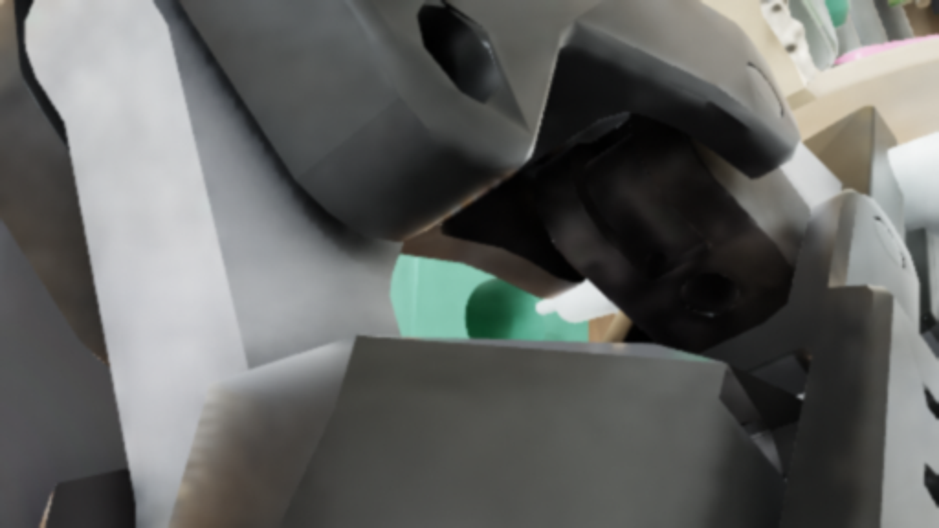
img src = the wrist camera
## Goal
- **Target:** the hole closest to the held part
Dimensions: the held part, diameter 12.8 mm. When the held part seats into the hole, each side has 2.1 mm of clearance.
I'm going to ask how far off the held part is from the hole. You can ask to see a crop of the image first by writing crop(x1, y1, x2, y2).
crop(450, 230, 640, 420)
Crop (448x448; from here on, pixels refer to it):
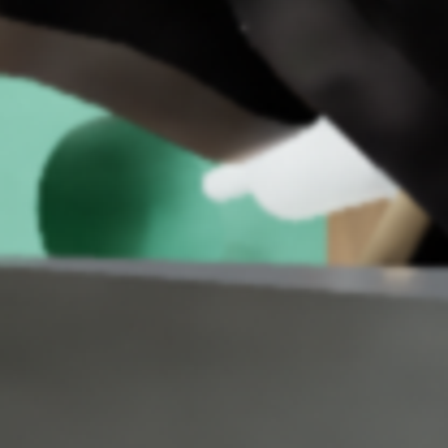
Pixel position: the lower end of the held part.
(209, 187)
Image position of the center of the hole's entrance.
(131, 222)
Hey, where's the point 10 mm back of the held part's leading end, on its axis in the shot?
(288, 163)
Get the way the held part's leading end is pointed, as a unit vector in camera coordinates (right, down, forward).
[-0.51, 0.21, 0.83]
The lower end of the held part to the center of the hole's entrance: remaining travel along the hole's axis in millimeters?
5 mm
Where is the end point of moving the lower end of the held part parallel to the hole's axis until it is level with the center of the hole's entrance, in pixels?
(169, 205)
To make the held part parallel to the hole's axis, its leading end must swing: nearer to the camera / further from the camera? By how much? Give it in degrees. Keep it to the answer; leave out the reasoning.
nearer, 3°
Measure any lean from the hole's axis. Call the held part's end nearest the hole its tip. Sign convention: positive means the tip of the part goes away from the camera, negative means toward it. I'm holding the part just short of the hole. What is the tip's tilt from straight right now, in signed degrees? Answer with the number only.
3
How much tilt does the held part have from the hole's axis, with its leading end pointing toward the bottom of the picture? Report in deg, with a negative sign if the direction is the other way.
-4
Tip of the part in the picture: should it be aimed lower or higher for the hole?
lower
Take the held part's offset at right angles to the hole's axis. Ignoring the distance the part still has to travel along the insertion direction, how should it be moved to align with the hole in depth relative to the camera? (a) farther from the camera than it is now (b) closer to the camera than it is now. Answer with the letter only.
b
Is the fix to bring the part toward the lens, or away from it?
Toward the lens, 4 mm.
